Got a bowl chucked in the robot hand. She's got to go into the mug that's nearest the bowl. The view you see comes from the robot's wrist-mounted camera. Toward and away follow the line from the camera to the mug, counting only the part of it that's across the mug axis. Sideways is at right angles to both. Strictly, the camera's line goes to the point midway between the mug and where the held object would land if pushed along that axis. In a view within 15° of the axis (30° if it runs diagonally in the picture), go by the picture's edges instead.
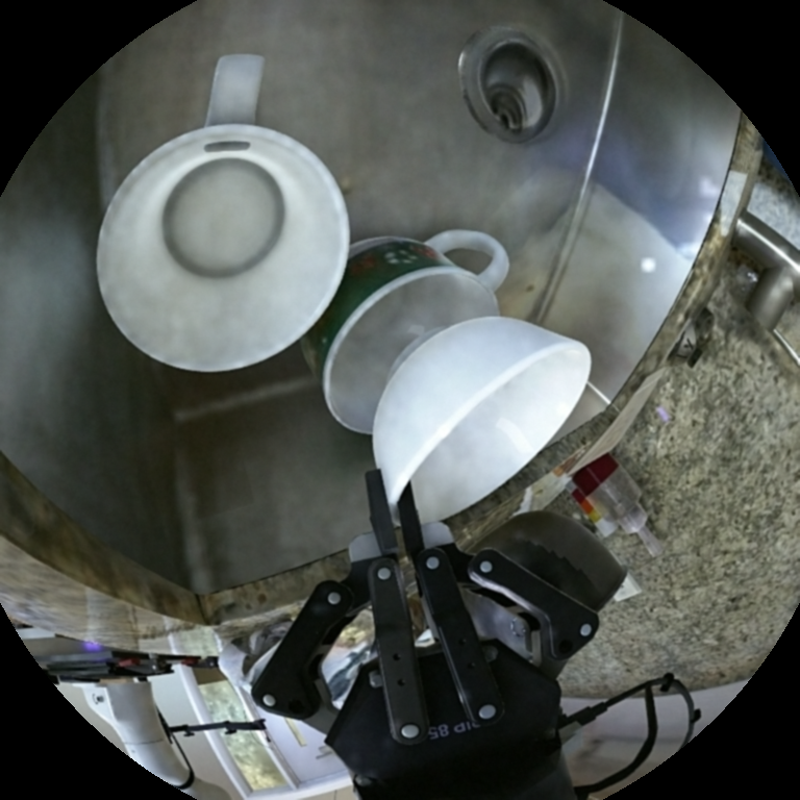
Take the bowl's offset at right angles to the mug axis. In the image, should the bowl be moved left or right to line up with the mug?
Left
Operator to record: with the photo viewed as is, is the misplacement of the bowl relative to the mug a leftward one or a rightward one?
Rightward
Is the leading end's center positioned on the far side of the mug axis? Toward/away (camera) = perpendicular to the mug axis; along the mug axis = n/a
Yes
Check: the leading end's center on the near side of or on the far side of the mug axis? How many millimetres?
6.0 mm to the far side
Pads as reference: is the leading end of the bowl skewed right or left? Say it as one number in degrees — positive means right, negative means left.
-18
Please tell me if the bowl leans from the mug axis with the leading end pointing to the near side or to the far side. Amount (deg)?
0°
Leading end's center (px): (432, 370)
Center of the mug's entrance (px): (423, 364)
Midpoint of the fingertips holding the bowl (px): (386, 477)
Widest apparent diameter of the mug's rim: 194 px
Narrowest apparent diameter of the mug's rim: 124 px
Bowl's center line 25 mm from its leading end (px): (457, 398)
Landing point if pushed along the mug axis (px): (429, 367)
